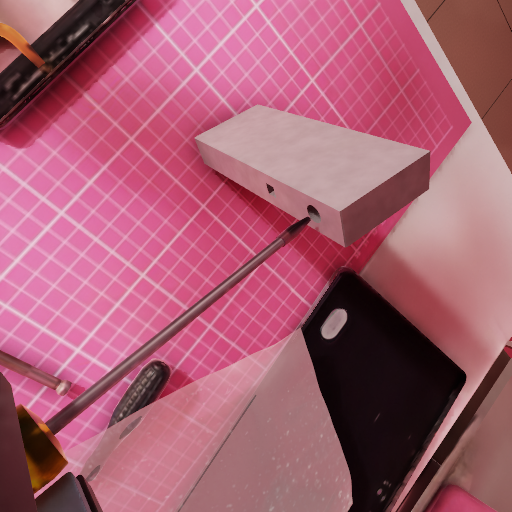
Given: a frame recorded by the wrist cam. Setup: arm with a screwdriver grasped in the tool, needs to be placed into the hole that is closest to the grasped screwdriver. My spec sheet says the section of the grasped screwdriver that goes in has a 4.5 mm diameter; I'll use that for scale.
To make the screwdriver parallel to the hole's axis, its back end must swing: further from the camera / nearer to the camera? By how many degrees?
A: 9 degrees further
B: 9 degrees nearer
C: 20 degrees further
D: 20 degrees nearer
C

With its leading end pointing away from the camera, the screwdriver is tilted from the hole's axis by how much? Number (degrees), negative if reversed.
20
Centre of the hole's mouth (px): [313, 214]
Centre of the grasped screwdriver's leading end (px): [308, 219]
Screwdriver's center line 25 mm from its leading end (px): [264, 255]
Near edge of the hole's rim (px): [318, 211]
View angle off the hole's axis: 63 degrees
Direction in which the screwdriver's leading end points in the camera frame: [0.63, -0.51, 0.58]
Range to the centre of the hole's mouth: 13.5 cm
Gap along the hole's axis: 2.8 mm
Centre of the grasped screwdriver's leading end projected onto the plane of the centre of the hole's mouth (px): [314, 215]
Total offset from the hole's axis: 0.4 mm
